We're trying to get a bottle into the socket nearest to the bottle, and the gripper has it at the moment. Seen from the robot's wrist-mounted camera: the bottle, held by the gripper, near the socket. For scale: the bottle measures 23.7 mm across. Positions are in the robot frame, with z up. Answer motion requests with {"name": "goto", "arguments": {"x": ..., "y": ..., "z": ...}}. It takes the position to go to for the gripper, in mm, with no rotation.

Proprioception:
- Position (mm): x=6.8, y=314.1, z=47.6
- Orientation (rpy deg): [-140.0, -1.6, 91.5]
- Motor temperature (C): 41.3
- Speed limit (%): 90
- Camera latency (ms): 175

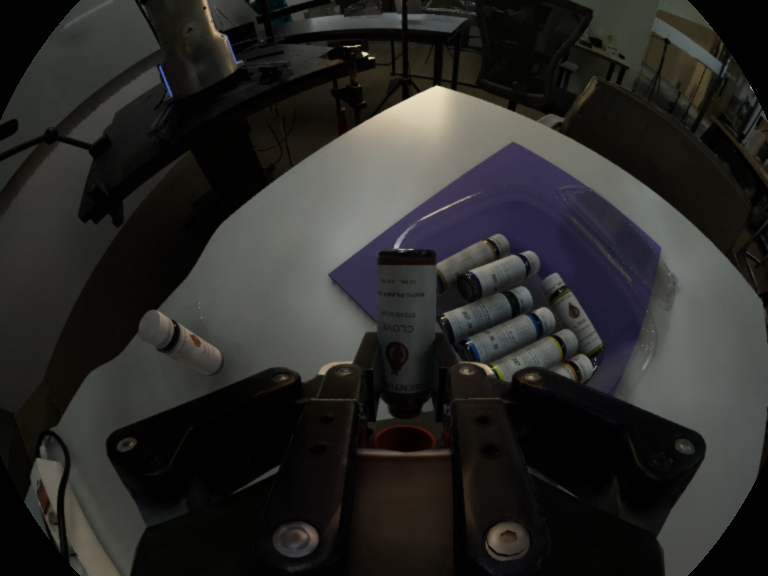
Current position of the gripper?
x=6.8, y=314.1, z=47.6
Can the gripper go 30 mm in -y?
{"name": "goto", "arguments": {"x": 6.8, "y": 284.1, "z": 47.6}}
